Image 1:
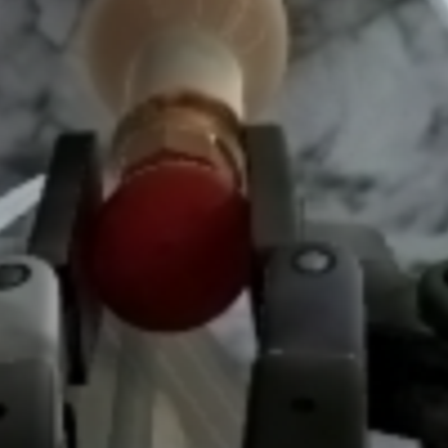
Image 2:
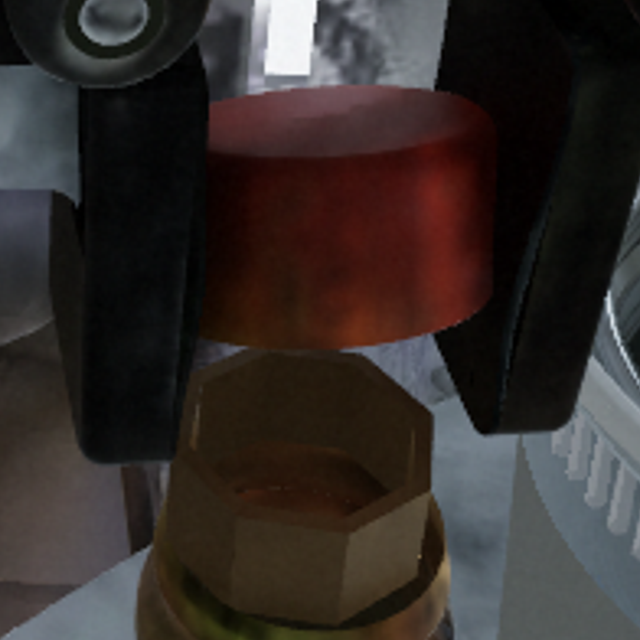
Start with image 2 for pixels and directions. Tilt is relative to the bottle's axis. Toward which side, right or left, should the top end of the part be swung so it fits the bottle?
right
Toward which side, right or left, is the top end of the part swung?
left
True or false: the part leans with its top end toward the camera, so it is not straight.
False
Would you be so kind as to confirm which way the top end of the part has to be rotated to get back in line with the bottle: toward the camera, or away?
Toward
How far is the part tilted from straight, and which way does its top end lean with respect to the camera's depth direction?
21 degrees, top end away from the camera
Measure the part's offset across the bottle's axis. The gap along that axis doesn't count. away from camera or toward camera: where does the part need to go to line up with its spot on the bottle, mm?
toward camera, 1 mm
